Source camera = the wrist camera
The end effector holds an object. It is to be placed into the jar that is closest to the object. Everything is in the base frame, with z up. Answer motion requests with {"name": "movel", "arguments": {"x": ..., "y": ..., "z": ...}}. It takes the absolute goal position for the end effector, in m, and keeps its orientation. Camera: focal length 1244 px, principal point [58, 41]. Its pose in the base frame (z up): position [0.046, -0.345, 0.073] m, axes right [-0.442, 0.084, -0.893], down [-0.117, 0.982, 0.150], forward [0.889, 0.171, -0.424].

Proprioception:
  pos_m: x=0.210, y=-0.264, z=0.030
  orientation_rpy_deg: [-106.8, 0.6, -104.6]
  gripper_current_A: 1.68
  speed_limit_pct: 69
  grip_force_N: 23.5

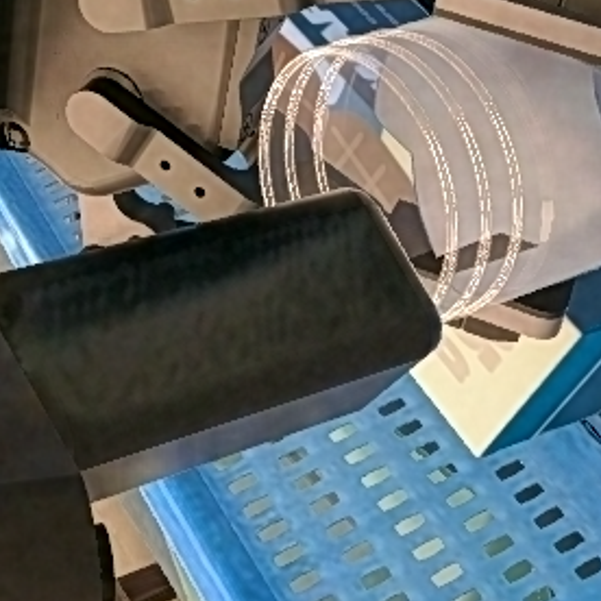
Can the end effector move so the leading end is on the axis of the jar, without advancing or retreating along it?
{"name": "movel", "arguments": {"x": 0.219, "y": -0.280, "z": 0.030}}
